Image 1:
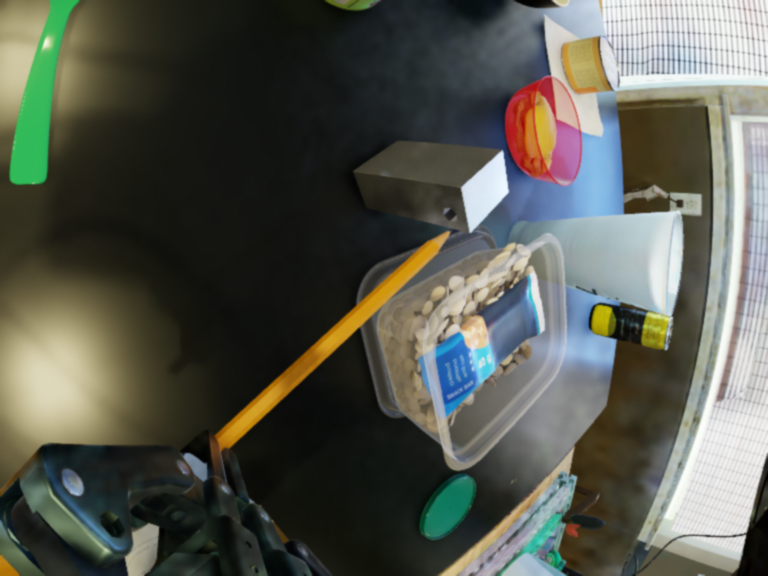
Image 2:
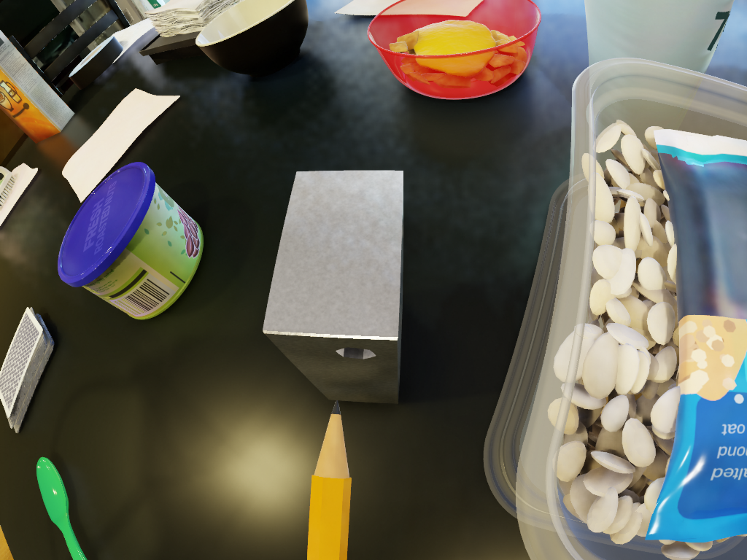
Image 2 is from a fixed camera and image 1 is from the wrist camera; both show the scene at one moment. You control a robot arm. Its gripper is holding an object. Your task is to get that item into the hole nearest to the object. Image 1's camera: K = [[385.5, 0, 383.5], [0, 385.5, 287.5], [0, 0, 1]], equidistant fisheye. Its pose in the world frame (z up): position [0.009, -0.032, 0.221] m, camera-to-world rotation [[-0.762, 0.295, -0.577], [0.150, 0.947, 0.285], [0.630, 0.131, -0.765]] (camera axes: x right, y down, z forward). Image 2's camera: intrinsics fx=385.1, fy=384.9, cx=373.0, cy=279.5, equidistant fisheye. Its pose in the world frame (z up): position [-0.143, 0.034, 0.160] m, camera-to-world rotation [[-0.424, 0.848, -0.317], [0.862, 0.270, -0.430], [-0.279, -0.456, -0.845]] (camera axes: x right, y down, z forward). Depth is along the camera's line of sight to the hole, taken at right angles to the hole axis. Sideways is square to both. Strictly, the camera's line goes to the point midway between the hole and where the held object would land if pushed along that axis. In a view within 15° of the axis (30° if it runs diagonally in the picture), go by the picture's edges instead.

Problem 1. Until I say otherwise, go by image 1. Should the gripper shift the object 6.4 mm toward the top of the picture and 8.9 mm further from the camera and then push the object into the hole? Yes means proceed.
No. Swing the object's back end 2.3° nearer to the camera, pivoting on its leading end. Then make that move, and guide it straight in.
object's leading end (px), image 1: (451, 229)
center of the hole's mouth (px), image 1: (450, 214)
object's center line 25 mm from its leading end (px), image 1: (422, 256)
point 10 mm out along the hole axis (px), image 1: (440, 224)
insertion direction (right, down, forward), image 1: [0.65, -0.63, 0.42]
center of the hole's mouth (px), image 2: (355, 353)
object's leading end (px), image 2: (337, 400)
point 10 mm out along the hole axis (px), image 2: (352, 393)
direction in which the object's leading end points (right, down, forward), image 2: [0.05, -0.91, 0.41]
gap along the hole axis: 13.6 mm
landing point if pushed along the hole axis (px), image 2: (342, 339)
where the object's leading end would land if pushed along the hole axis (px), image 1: (465, 215)
